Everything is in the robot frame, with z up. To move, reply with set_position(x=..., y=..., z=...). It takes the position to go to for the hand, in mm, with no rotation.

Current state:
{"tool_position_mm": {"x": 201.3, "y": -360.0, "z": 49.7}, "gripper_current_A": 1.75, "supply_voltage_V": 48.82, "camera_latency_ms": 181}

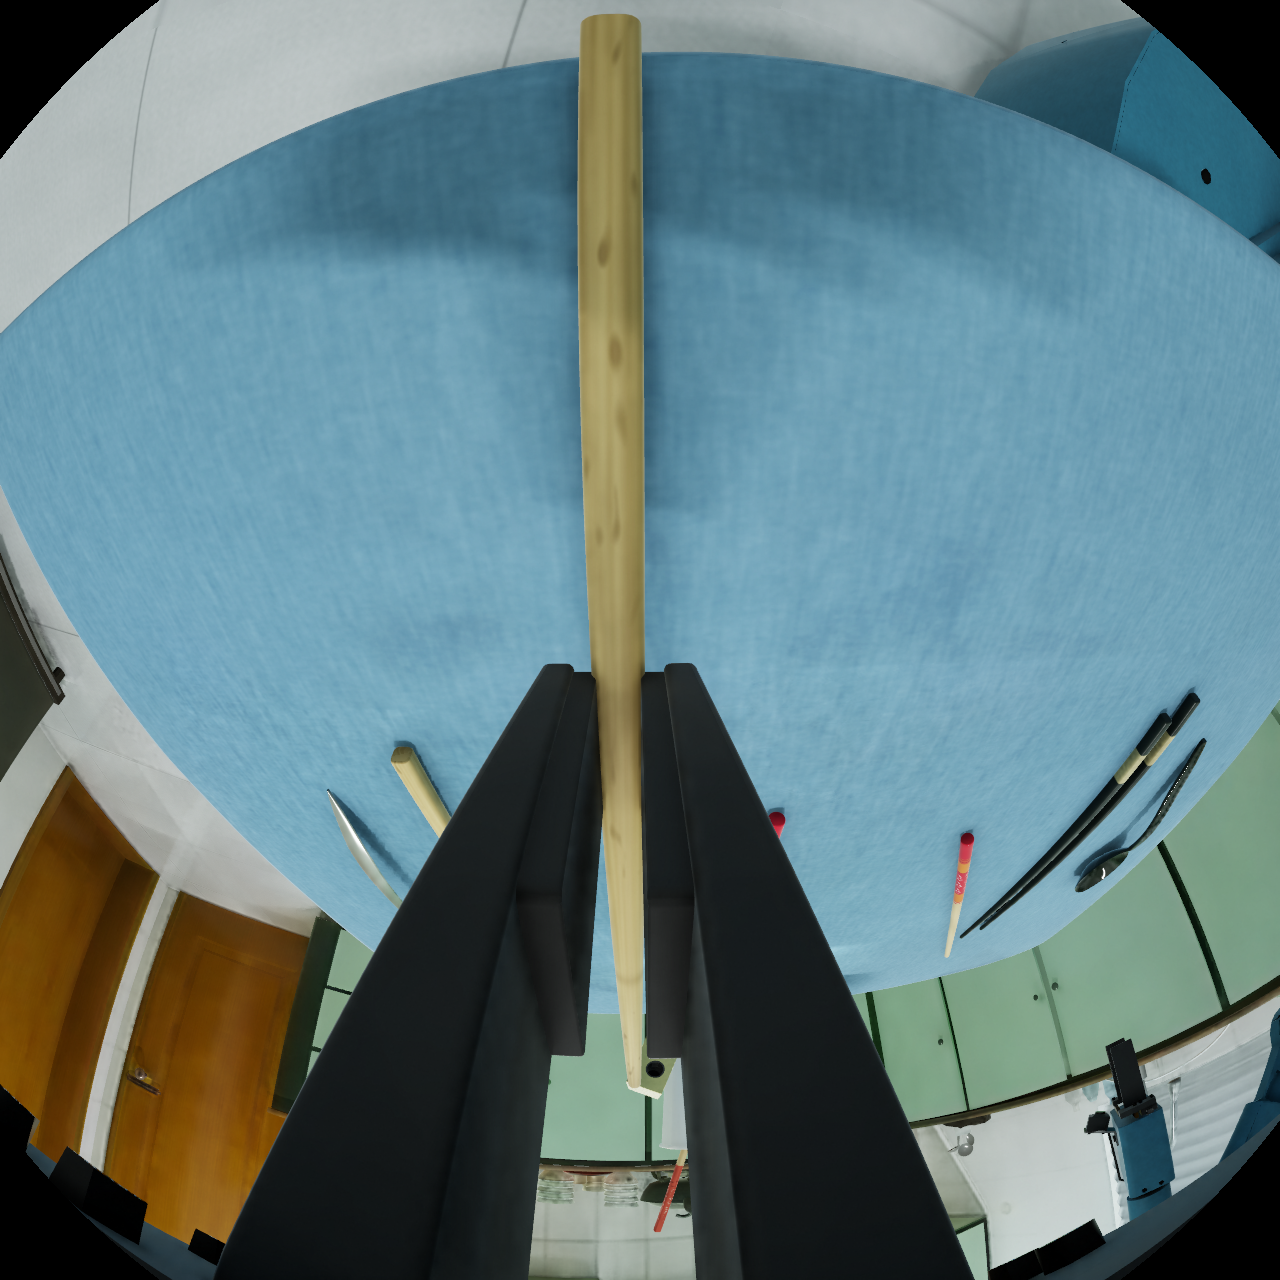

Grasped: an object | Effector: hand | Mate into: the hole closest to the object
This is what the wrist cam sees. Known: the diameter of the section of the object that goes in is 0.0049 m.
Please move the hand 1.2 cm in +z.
set_position(x=201.3, y=-360.0, z=61.7)
